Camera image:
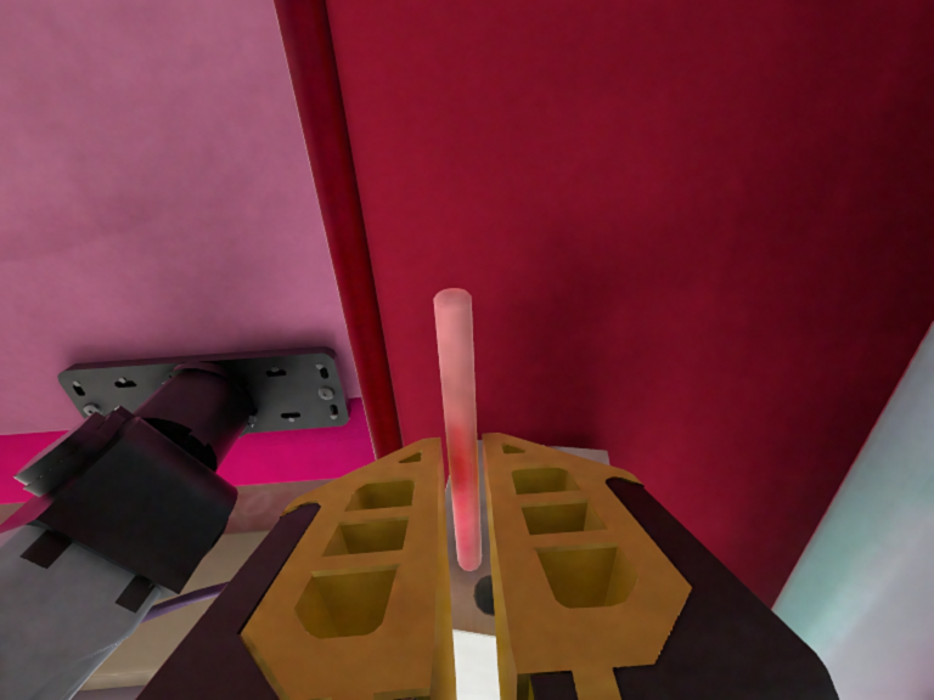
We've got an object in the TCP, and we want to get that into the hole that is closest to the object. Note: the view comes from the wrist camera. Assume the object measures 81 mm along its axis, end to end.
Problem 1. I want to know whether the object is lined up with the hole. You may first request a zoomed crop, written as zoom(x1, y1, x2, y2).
zoom(360, 450, 560, 650)
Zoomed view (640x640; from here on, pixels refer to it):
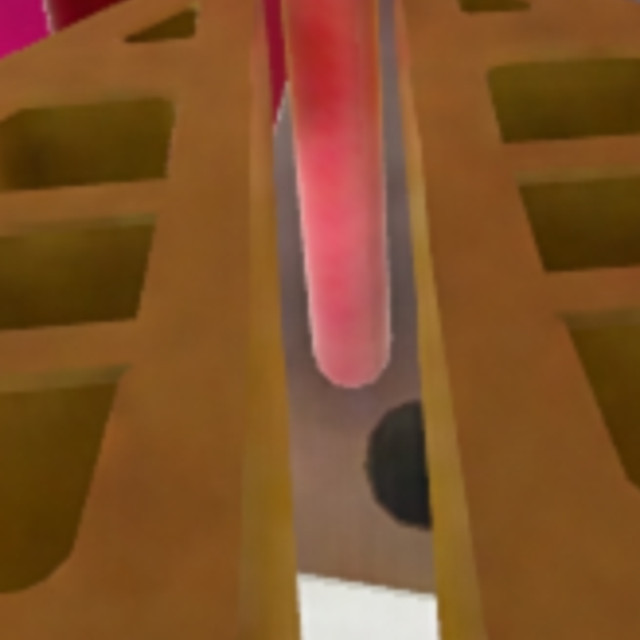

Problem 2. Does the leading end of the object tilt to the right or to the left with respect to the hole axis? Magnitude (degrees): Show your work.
Leading end at [352, 349]
30 mm back along its center line: [336, 119]
If it were straight, that would be at [333, 119]
The difference has a component of 3.0 px to the right
At about 12.9 px/mm, that's 3.0 / 12.9 = 0.2 mm
Its rear end leans asin(0.2 / 30) = 0° that way
So: 0°

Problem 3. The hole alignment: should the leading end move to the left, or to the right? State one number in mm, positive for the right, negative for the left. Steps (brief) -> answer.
Leading end at [352, 349], hole at [421, 463]
Gap along the axis ≈ 4.1 mm
Pushed straight in, it lands at [354, 375]
Its miss has a component of 61.5 px to the left
Scale that way ≈ 11.32 px/mm
Offset = 61.5 / 11.32 = 5.4 mm
So: 5.4

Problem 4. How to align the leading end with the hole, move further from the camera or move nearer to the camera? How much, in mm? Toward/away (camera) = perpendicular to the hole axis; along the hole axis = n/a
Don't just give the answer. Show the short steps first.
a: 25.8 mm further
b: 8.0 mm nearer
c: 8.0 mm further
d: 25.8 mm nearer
Leading end at [352, 349], hole at [421, 463]
Gap along the axis ≈ 4.1 mm
Pushed straight in, it lands at [354, 375]
Its miss has a component of 91.3 px further from the camera
Scale that way ≈ 11.37 px/mm
Offset = 91.3 / 11.37 = 8.0 mm
So: b

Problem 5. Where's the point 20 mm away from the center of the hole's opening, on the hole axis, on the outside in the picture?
[416, 321]

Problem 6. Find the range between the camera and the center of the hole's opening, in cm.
12.7 cm

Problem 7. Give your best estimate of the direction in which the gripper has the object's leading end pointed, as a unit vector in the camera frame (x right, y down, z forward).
[0.04, 0.86, 0.50]

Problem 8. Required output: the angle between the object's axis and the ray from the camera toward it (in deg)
32
